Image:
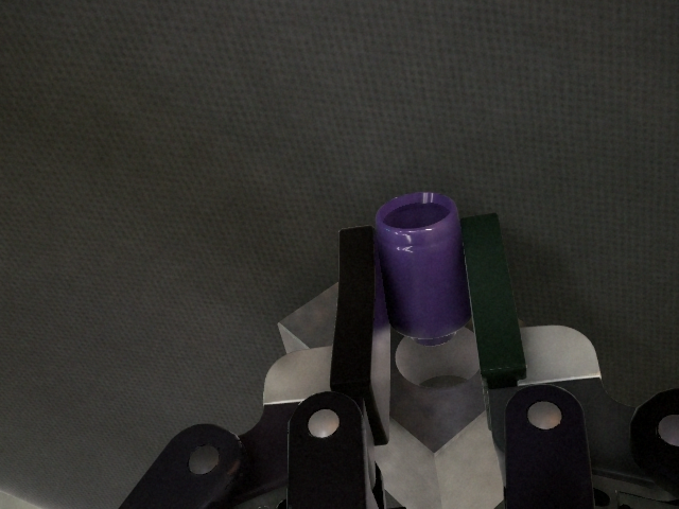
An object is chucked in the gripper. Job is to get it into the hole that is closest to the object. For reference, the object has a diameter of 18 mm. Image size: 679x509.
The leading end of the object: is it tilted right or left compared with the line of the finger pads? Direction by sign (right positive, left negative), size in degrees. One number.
0.1
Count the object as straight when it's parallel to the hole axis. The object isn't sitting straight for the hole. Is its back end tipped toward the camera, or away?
Away
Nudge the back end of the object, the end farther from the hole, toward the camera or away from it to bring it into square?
Toward the camera
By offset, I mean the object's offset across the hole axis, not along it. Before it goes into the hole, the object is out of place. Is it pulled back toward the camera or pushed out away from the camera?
Pushed out
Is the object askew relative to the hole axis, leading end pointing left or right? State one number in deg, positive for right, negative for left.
0.5
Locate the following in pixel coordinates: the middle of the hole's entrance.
x=439, y=354
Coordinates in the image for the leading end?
x=433, y=332
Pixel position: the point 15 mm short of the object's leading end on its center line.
x=424, y=273
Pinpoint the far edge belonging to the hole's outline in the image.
x=434, y=322
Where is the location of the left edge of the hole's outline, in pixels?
x=395, y=359
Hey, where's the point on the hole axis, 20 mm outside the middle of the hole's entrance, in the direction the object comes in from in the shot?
x=430, y=284
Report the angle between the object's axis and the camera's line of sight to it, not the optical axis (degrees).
52.4
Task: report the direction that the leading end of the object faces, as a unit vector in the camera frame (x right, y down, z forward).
[0.18, 0.84, 0.51]
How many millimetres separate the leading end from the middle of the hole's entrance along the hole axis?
3.7 mm
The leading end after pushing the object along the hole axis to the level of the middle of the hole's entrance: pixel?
x=435, y=344
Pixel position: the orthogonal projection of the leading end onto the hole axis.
x=437, y=342
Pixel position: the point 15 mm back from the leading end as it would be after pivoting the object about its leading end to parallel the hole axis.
x=426, y=280
